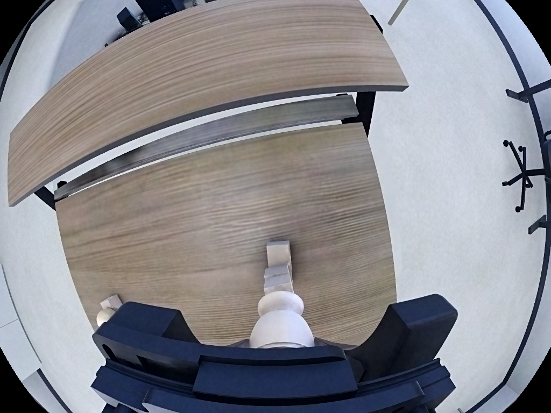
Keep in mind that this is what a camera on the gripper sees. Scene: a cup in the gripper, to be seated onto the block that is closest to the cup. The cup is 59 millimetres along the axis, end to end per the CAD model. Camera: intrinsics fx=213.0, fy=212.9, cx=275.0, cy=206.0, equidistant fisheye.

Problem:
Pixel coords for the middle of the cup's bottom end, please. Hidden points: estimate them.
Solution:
[280, 307]

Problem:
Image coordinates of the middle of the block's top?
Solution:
[280, 298]

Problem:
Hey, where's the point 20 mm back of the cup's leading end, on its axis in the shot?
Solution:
[281, 323]

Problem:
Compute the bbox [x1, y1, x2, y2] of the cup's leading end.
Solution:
[257, 290, 303, 322]

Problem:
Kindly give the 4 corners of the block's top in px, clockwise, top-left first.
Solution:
[263, 288], [290, 282], [296, 306], [270, 312]

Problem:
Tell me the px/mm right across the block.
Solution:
1.0

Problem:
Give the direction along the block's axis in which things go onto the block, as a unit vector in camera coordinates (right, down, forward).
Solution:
[0.00, -0.03, 1.00]

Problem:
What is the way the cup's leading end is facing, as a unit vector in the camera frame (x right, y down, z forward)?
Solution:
[0.00, -0.29, 0.96]

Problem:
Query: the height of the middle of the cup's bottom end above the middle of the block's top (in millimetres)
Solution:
34.3

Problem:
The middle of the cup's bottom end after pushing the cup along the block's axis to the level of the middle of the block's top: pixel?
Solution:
[279, 291]

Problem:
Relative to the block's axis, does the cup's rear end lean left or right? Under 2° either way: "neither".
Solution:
neither

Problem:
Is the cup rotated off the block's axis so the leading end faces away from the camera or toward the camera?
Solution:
toward

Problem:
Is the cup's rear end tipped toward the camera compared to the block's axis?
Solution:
no

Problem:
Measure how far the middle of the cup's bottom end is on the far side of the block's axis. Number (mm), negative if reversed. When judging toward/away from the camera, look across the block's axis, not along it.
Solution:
-7.4

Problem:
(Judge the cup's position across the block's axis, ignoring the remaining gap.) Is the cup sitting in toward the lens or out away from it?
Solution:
in
